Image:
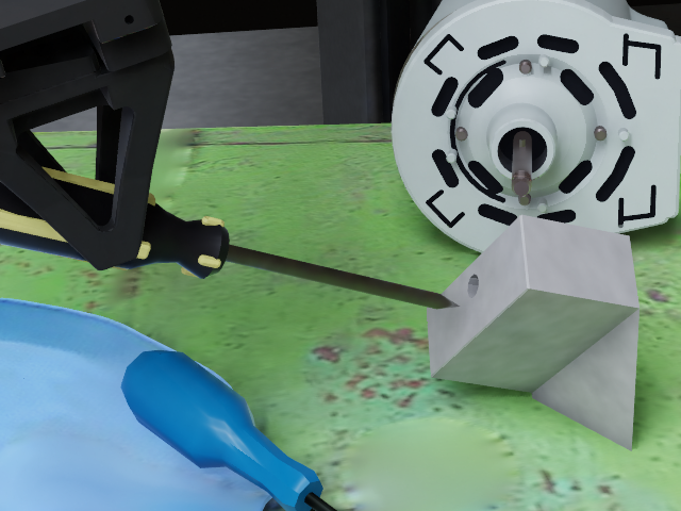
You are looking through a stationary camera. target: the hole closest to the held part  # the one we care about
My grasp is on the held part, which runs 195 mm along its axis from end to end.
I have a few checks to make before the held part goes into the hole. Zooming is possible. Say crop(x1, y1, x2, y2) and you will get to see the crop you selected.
crop(370, 250, 500, 380)
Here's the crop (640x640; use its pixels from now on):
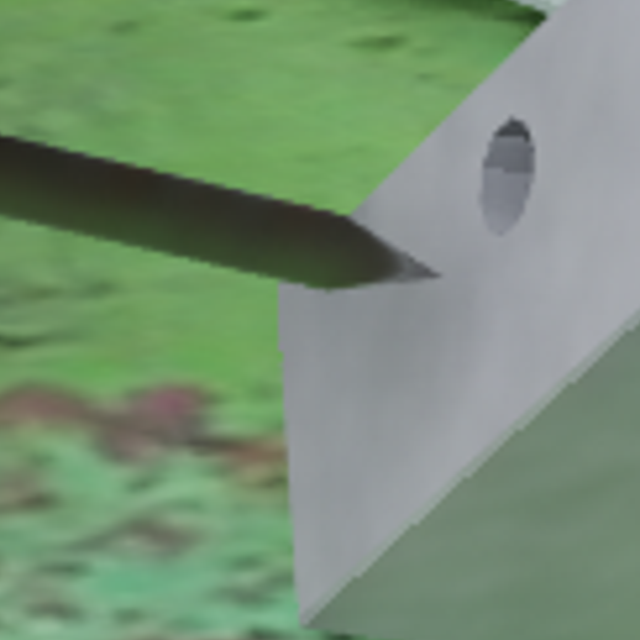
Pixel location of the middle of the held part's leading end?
(444, 277)
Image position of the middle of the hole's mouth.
(506, 176)
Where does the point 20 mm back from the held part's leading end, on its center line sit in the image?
(215, 224)
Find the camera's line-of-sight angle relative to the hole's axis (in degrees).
64.2
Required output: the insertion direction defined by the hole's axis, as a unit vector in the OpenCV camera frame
[0.92, 0.16, 0.35]
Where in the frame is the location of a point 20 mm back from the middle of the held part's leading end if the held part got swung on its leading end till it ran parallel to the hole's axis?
(199, 235)
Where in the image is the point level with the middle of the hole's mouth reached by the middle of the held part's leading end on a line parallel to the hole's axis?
(500, 287)
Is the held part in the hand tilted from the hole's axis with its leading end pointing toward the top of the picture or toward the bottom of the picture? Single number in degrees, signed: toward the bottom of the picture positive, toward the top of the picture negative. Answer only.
2.9
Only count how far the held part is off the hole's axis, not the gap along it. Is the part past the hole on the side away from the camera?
No
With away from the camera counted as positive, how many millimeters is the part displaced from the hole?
-2.1 mm
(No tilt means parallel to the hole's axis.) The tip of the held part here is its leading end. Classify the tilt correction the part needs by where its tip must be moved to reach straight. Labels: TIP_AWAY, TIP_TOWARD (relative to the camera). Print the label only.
TIP_TOWARD
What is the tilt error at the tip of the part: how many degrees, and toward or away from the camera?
6.1° away from the camera
